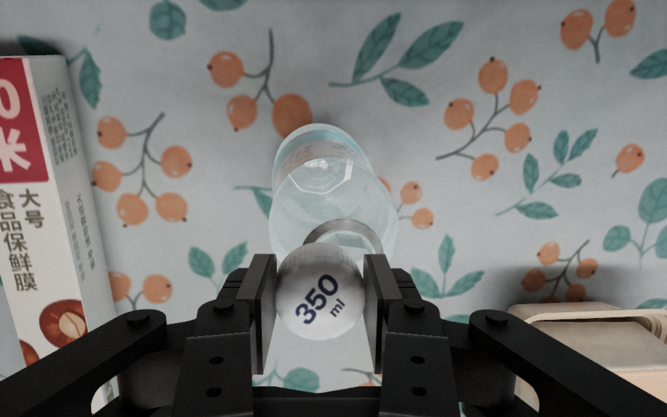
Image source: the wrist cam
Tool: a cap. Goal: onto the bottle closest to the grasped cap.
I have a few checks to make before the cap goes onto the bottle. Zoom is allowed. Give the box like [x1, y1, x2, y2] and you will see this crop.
[200, 160, 410, 370]
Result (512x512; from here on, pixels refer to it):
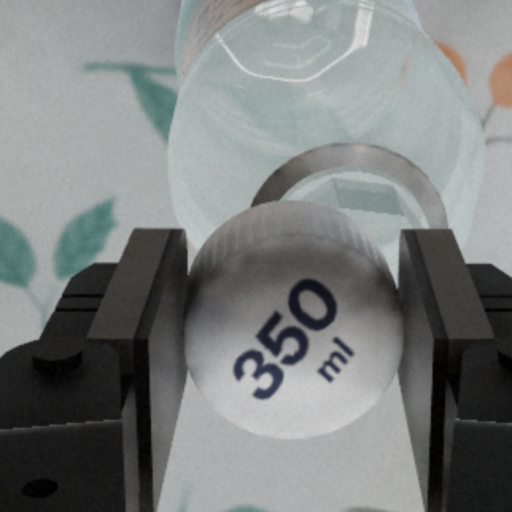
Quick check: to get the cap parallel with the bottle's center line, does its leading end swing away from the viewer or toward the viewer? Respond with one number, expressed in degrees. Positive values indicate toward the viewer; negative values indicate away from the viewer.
5
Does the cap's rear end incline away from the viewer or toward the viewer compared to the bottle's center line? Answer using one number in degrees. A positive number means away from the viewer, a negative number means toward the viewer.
-5
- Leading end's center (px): (289, 297)
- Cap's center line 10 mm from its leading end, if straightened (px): (293, 333)
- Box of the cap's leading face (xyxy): [185, 199, 391, 392]
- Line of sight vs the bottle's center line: 28°
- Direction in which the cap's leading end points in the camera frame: [-0.09, -0.25, 0.96]
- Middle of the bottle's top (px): (357, 283)
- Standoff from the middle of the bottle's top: 1.8 mm
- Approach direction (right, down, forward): [-0.09, -0.33, 0.94]
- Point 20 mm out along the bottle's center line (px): (374, 356)
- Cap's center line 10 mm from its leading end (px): (293, 327)
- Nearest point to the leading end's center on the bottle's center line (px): (358, 289)
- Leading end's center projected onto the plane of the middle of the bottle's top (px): (288, 291)
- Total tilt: 5°
